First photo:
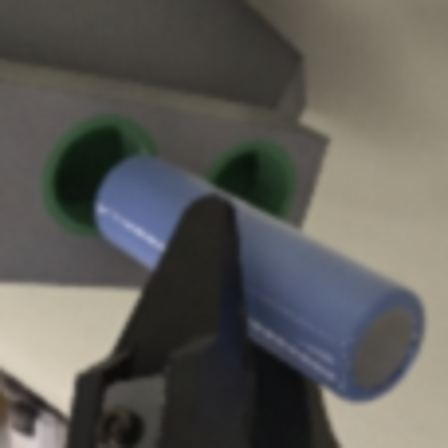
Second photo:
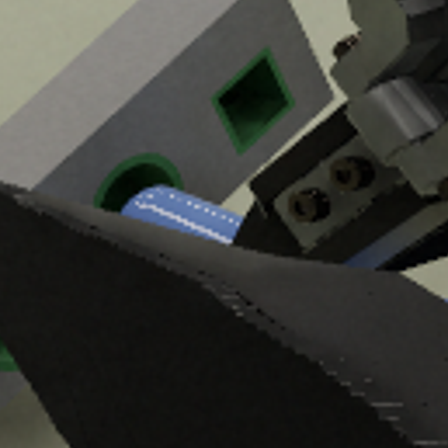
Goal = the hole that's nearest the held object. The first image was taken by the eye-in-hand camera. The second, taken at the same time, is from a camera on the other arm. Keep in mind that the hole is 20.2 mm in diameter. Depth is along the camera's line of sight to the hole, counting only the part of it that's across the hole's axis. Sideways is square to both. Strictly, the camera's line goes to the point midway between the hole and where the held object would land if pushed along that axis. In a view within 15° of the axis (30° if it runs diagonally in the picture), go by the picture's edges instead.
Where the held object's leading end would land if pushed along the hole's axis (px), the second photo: (120, 216)
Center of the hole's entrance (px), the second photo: (137, 209)
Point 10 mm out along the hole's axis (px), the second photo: (176, 220)
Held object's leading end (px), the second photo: (146, 224)

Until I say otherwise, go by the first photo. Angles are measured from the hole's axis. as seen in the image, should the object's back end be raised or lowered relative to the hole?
it should be lowered.
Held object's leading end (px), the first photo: (134, 199)

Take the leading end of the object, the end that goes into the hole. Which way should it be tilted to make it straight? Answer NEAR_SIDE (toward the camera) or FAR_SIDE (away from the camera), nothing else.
FAR_SIDE
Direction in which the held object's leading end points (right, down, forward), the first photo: [-0.60, -0.34, 0.72]
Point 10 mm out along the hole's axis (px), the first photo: (124, 195)
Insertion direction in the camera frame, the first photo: [-0.52, -0.38, 0.77]
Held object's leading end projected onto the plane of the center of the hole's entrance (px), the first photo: (119, 187)
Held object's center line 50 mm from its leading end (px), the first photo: (313, 306)

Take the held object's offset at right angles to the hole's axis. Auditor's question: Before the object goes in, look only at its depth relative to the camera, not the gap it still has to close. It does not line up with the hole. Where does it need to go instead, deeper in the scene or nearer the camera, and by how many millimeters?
Nearer the camera, 4.4 mm

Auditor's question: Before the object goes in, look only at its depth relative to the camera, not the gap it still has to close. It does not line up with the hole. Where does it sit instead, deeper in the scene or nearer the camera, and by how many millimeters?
Deeper in the scene, 4.4 mm
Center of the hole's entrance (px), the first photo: (102, 177)
